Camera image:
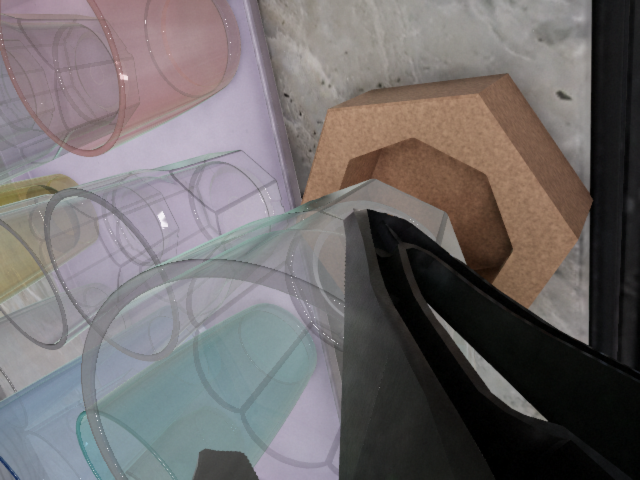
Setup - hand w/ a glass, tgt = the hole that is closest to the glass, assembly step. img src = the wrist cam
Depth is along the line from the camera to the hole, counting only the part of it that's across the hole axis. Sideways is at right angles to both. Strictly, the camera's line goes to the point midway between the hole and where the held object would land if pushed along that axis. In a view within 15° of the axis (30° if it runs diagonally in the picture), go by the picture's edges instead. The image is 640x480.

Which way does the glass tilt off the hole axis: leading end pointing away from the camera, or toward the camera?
away
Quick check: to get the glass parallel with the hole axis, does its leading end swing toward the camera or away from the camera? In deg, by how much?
12 degrees toward
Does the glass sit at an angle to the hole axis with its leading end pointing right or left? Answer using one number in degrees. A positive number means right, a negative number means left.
-5
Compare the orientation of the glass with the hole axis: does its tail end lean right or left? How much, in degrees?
5 degrees right
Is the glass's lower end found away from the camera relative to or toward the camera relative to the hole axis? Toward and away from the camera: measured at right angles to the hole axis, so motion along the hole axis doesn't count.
away
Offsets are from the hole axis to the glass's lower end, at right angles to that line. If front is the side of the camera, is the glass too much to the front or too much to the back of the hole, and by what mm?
Too much to the back, 4 mm.
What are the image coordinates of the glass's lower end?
[374, 271]
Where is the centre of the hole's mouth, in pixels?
[413, 232]
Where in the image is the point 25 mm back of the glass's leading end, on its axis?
[353, 303]
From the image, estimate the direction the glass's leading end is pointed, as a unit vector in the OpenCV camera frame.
[0.35, -0.35, 0.87]
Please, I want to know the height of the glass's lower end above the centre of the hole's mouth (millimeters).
28
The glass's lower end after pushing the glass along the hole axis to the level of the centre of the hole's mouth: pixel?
[407, 237]
